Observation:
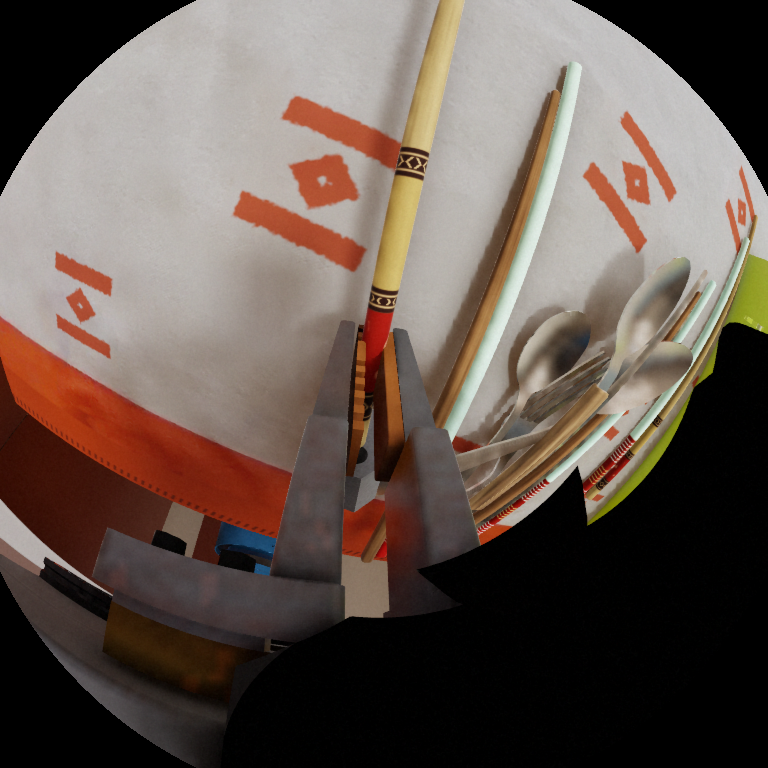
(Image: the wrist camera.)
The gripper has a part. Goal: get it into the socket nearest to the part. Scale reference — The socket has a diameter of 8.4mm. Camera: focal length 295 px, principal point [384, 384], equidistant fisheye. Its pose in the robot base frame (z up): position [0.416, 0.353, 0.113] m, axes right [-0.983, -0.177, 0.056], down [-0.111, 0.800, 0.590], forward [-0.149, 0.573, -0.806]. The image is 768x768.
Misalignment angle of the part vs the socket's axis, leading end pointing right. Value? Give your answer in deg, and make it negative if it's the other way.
-1
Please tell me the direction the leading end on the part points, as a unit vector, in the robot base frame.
[0.01, 1.00, 0.01]
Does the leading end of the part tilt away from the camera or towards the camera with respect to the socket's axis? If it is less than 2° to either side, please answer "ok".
ok
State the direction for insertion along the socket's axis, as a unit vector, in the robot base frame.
[0.00, 1.00, 0.00]
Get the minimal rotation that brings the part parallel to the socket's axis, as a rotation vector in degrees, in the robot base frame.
[-1, 0, 1]
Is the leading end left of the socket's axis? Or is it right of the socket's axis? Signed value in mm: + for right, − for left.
-0.6
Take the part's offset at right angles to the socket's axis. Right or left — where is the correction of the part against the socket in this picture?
Right
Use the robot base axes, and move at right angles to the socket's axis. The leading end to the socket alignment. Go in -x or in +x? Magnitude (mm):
-x, 0.3 mm
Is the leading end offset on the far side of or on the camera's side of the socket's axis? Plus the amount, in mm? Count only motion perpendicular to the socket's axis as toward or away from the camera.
far side, 2.8 mm
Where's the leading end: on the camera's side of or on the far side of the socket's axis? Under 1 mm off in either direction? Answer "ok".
far side
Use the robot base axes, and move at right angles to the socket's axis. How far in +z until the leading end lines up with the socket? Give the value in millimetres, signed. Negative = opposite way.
2.9
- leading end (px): [354, 442]
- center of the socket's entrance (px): [354, 453]
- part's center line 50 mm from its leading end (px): [384, 292]
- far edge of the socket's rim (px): [356, 444]
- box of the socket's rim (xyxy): [342, 444, 367, 463]
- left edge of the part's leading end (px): [344, 440]
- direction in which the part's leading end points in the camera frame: [-0.19, 0.81, 0.56]
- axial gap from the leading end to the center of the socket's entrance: 2.5 mm
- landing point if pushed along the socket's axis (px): [354, 447]
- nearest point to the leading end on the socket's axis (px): [355, 448]
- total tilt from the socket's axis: 1°
